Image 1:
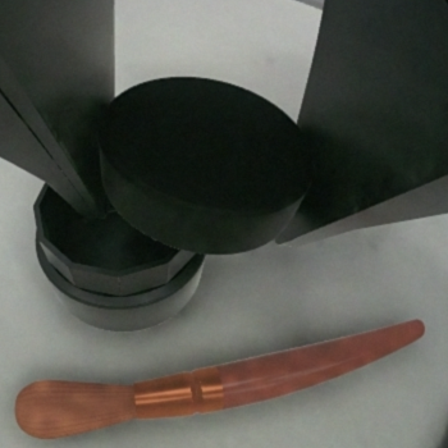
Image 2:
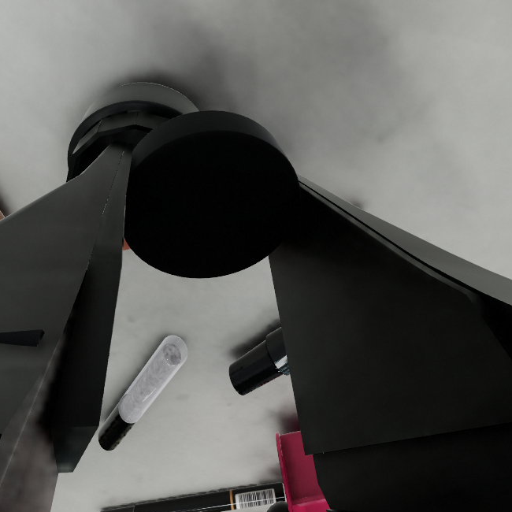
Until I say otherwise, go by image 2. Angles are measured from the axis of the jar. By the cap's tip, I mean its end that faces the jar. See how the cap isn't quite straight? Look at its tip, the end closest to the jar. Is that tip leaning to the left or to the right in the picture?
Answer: Left

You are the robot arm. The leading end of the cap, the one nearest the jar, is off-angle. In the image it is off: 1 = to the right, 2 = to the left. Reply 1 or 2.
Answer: 2

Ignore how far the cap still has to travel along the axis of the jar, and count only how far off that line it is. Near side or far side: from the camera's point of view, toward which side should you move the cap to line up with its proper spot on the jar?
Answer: Far side

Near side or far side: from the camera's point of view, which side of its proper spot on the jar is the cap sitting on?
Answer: Near side

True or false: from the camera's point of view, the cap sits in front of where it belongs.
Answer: True

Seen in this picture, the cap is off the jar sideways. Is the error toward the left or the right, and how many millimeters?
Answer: Toward the right, 20 mm

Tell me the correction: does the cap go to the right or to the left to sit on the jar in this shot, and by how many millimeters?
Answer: To the left, 20 millimeters

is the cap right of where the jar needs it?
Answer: yes
